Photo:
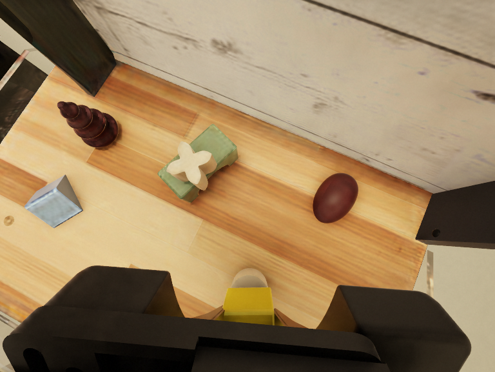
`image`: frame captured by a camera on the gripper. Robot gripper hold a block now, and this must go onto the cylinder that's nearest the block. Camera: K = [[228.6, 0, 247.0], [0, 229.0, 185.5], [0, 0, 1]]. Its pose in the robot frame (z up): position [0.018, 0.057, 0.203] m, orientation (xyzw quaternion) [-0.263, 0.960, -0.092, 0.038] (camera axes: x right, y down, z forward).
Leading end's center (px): [249, 308]
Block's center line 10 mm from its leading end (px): [249, 317]
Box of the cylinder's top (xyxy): [228, 274, 269, 318]
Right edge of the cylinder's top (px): [269, 297]
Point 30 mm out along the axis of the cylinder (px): [248, 310]
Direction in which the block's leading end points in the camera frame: [0.04, -0.02, 1.00]
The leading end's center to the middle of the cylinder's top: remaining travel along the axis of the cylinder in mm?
Unclear from nearly end-on: about 1 to 19 mm. A side view would help.
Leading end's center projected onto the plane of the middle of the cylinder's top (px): [249, 305]
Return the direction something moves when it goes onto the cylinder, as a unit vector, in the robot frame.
[0.00, 0.00, -1.00]
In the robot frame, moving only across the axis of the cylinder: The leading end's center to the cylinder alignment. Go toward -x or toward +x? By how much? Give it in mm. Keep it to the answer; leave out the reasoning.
3.6 mm +x
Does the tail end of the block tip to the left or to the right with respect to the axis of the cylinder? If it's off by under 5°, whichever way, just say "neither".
neither
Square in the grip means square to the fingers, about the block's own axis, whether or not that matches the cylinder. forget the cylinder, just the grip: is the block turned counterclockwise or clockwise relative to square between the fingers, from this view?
counterclockwise
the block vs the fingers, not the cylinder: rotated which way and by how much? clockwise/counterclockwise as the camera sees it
counterclockwise, 5°
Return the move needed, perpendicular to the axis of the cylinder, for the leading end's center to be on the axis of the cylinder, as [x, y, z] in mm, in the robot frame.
[3.6, -5.1, 0.0]
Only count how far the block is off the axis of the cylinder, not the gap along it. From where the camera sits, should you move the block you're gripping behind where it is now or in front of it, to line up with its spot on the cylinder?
In front
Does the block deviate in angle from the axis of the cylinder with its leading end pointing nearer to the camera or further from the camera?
Nearer
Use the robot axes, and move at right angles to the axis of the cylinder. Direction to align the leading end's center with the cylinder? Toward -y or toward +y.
-y
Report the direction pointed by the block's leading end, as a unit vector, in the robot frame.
[0.10, -0.19, -0.98]
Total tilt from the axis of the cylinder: 13°
